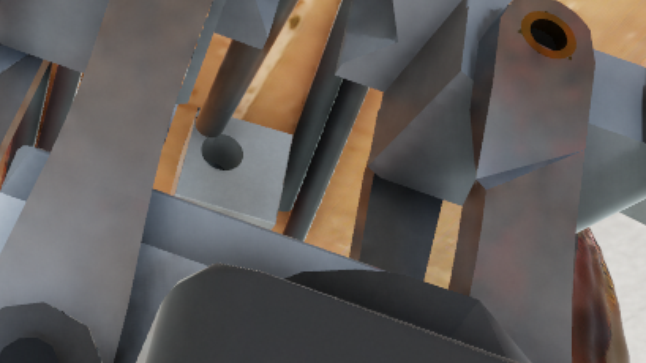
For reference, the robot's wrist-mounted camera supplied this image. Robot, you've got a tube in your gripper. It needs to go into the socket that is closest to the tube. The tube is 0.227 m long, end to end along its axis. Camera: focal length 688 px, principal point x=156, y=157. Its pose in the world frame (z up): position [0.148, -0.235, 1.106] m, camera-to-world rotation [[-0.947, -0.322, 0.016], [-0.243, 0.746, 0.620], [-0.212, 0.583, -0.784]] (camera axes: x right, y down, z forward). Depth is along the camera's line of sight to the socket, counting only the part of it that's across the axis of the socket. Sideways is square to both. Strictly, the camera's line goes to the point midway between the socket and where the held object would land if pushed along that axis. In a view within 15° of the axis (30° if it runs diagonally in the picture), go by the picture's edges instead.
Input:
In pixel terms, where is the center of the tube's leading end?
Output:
x=209, y=125

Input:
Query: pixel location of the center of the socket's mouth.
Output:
x=222, y=152

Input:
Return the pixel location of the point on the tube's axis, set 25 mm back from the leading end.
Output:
x=221, y=101

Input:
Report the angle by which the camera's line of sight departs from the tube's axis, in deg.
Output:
23

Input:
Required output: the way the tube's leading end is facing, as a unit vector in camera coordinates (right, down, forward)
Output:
[-0.10, 0.30, 0.95]

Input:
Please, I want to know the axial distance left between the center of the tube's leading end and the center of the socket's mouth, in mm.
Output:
10.9

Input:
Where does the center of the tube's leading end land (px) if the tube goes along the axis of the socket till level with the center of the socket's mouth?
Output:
x=204, y=137

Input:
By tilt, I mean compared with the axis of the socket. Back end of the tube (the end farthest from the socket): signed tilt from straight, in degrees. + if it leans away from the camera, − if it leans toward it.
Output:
-7°

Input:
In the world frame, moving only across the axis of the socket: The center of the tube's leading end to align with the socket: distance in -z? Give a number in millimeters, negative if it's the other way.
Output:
-3.3

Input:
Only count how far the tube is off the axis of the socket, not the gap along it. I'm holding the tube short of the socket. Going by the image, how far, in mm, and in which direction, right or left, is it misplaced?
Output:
9.0 mm, left

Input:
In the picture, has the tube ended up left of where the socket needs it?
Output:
Yes

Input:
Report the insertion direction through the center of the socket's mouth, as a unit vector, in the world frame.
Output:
[0.00, 0.90, -0.45]

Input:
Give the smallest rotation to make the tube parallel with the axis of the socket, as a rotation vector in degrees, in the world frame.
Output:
[7, 0, 1]

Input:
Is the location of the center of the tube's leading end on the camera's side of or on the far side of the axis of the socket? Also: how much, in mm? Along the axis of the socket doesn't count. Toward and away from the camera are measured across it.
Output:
2.7 mm to the far side

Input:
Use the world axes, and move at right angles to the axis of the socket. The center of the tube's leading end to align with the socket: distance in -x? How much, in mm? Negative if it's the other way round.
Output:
8.6
